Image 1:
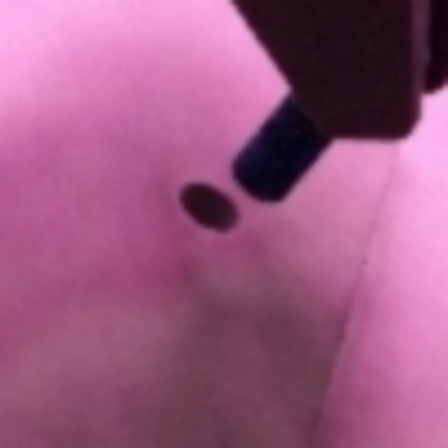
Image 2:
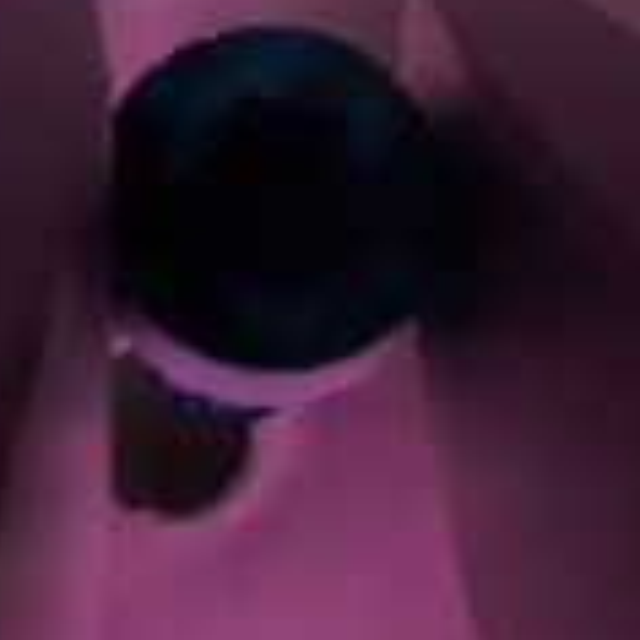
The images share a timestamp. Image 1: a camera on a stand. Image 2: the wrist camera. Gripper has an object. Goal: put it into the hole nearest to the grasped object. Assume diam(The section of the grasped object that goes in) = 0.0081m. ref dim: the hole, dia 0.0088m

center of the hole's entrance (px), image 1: (210, 206)
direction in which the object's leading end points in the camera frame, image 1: [-0.55, 0.73, 0.41]
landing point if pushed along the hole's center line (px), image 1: (225, 232)
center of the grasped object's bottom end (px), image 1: (257, 180)
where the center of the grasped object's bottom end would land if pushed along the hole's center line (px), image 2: (221, 340)
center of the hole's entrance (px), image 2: (170, 422)

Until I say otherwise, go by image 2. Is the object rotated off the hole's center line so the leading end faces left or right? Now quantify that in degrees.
left, 1 deg
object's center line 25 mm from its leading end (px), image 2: (265, 211)
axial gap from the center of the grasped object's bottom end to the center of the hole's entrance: 9.3 mm

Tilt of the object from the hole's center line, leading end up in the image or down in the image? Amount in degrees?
down, 7 deg
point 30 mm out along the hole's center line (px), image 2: (183, 412)
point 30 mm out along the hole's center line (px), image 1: (316, 31)
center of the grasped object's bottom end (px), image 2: (228, 332)

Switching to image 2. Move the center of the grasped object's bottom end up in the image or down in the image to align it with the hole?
down
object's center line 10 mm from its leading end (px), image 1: (301, 128)
